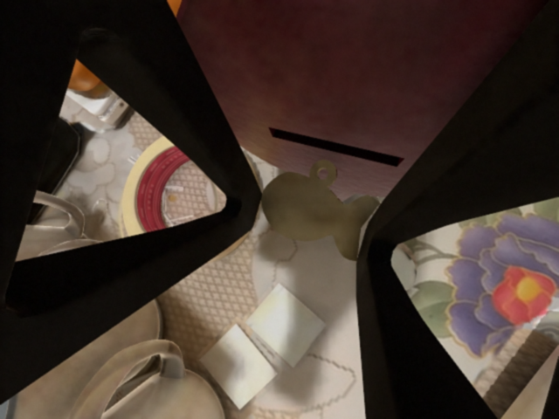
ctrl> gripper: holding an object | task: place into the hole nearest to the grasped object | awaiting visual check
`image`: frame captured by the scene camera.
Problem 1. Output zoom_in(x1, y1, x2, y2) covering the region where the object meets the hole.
zoom_in(240, 40, 490, 290)
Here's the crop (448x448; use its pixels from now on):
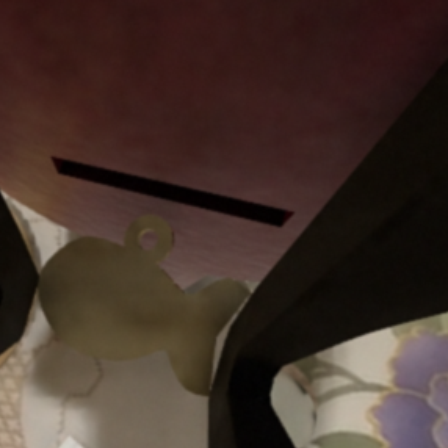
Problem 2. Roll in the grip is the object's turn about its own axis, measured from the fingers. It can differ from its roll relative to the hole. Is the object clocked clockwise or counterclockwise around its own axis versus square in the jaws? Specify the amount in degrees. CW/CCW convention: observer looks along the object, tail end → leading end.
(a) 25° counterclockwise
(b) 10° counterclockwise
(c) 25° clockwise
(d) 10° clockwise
b
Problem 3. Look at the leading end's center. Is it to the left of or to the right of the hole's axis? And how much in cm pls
0.06 cm right
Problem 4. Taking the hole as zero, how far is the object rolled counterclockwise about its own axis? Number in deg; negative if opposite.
11
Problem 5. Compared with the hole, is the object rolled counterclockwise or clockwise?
Counterclockwise
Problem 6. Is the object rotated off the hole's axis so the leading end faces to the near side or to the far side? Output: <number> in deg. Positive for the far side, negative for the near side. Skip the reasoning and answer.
-14
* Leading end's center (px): (156, 216)
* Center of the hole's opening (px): (162, 190)
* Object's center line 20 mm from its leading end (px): (124, 316)
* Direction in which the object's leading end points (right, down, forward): [0.28, -0.95, -0.14]
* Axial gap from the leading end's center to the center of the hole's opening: 0.54 cm
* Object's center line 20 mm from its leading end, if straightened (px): (122, 315)
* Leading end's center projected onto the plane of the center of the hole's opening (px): (165, 190)
